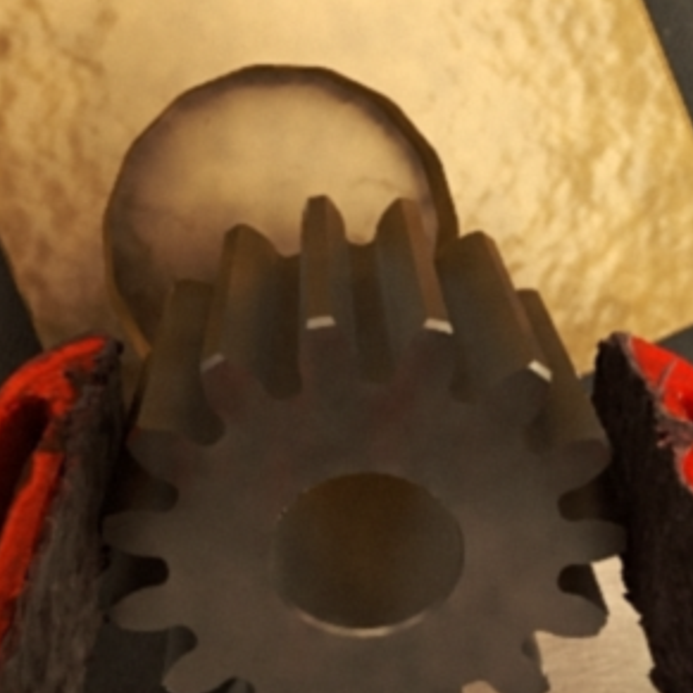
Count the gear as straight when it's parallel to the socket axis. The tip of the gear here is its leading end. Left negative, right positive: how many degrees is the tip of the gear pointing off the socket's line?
6°

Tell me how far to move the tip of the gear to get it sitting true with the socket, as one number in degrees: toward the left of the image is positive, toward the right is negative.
6°

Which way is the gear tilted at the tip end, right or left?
Right

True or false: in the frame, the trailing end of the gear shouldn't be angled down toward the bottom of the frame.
True

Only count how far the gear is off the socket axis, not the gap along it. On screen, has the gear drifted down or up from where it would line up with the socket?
Down

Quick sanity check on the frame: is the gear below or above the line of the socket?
Below

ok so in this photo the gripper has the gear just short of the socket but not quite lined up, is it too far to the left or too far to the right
too far to the right

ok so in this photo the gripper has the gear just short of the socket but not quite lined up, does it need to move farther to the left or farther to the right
farther to the left
